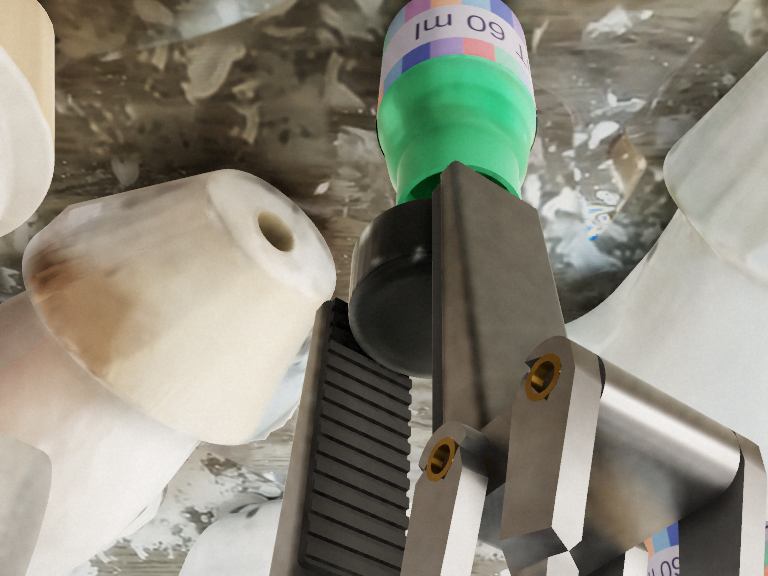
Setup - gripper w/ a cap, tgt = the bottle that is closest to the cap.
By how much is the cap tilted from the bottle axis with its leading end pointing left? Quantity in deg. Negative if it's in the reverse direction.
0

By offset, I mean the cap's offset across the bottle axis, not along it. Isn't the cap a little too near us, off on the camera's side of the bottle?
No

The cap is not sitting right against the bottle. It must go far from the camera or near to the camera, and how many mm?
Near to the camera, by 2.1 mm.

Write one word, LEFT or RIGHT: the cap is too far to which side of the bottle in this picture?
LEFT

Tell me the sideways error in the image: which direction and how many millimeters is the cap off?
Left, 5.0 mm

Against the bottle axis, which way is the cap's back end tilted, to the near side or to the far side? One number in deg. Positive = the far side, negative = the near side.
0

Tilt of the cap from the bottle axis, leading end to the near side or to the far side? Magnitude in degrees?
0°

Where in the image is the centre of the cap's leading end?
(436, 265)

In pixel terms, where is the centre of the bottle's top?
(458, 218)

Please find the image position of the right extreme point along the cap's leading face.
(521, 263)

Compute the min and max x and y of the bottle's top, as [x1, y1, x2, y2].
[394, 163, 523, 267]

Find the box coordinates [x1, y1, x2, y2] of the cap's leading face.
[352, 196, 521, 325]

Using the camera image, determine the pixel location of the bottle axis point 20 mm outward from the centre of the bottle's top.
(460, 276)

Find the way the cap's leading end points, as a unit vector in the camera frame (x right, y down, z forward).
[0.04, -0.66, 0.75]

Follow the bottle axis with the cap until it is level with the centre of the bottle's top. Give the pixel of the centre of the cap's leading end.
(436, 225)

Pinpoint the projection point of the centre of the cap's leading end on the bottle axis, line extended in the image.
(460, 257)
